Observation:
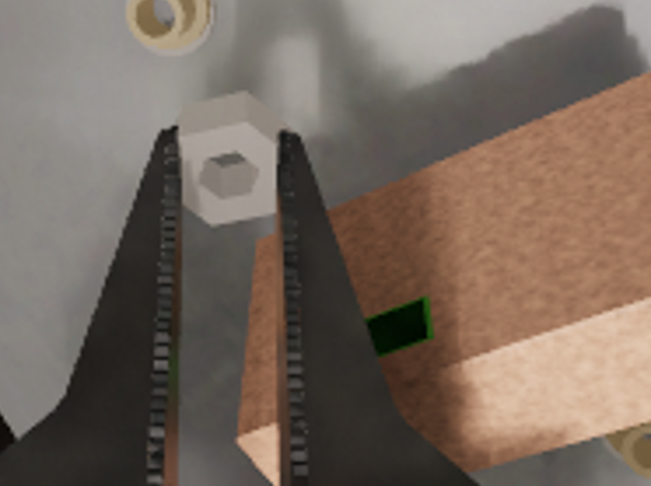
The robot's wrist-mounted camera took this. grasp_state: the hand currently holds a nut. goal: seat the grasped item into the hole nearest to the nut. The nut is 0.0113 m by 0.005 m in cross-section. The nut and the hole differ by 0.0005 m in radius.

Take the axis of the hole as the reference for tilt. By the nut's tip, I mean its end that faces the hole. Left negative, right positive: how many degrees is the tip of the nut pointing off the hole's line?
14°
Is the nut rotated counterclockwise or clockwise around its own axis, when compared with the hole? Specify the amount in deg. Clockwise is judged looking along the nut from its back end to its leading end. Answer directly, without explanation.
counterclockwise, 1°
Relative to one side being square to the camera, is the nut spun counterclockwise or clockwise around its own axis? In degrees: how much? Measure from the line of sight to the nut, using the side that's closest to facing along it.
clockwise, 29°
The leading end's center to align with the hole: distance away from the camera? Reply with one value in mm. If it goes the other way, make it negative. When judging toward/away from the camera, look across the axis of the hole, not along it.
3.2
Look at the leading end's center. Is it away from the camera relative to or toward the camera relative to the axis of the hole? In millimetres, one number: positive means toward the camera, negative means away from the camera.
3.2
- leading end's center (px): (275, 196)
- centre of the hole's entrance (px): (373, 336)
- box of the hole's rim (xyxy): [324, 299, 427, 374]
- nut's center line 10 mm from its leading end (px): (202, 139)
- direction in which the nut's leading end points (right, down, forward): [0.74, 0.57, 0.36]
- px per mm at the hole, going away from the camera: 5.9
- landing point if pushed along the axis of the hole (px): (388, 350)
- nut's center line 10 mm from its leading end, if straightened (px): (221, 121)
